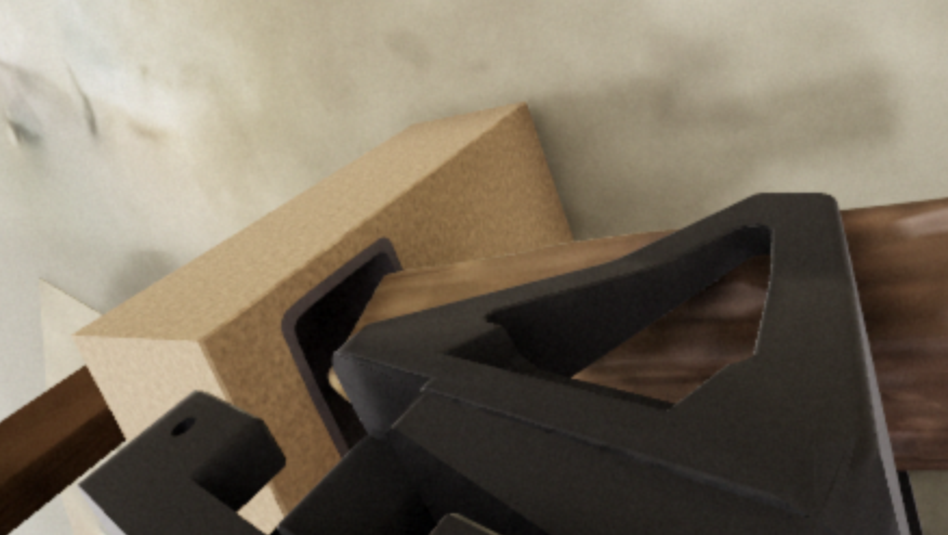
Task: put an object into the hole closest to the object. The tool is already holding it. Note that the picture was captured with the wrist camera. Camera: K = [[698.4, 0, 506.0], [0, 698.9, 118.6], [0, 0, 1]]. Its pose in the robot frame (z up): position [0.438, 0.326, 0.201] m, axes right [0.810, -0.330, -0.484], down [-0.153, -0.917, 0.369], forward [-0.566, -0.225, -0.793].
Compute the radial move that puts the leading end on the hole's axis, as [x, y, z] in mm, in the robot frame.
[0.0, 4.4, -0.1]
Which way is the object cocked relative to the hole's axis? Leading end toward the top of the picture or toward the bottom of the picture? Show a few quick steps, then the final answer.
Leading end at x=395, y=367
50 mm back along its center line: x=577, y=355
If it were straight, that would be at x=575, y=379
The difference has a component of 24.3 px toward the top of the picture
At about 5.24 px/mm, that's 24.3 / 5.24 = 4.6 mm
Its back end leans asin(4.6 / 50) = 5° that way, so its leading end points toward the bottom of the picture
Answer: Down
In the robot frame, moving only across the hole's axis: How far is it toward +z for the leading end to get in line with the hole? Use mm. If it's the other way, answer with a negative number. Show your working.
Move toward the bottom of the picture ≈ -3.5 mm, along [0.00, -0.77, 0.64]
Move away from the viewer ≈ -2.7 mm, along [0.00, -0.64, -0.77]
z: -3.5 × 0.64 + -2.7 × -0.77 = -0.2 mm
Answer: -0.2
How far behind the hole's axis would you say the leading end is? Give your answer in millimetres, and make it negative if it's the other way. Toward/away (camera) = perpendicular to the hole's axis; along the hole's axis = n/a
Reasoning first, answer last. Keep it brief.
Leading end at x=395, y=367, hole at x=371, y=351
Gap along the axis ≈ 6.3 mm
Pushed straight in, it lands at x=377, y=366
Its miss has a component of 8.1 px away from the viewer
Scale that way ≈ 2.96 px/mm
Offset = 8.1 / 2.96 = 2.7 mm
Answer: 2.7
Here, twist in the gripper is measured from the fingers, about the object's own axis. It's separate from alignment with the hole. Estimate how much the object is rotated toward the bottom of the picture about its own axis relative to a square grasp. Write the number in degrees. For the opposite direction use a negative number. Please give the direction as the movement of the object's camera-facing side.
13
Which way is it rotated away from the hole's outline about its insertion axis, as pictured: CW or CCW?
CCW
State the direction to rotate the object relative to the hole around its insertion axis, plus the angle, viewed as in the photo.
clockwise, 18°
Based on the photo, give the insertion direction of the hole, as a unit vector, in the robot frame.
[-1.00, 0.00, 0.00]
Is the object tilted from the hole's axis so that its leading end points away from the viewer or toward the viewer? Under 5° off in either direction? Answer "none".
none
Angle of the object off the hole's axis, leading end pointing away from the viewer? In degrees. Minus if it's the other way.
-1
